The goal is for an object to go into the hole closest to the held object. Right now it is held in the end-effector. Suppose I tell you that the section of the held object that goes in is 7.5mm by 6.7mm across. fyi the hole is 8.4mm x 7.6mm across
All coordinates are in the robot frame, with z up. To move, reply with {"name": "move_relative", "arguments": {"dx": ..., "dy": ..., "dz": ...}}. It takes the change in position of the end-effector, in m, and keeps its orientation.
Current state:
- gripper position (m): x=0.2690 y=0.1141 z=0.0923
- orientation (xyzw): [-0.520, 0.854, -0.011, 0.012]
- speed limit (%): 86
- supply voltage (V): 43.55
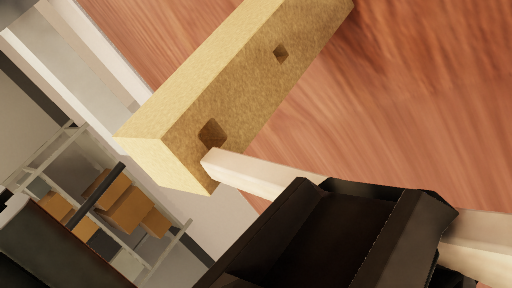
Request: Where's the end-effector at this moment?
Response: x=0.2690 y=0.1141 z=0.0923
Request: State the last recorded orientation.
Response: [-0.520, 0.854, -0.011, 0.012]
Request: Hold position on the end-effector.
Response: {"name": "move_relative", "arguments": {"dx": 0.0000, "dy": 0.0000, "dz": 0.0000}}
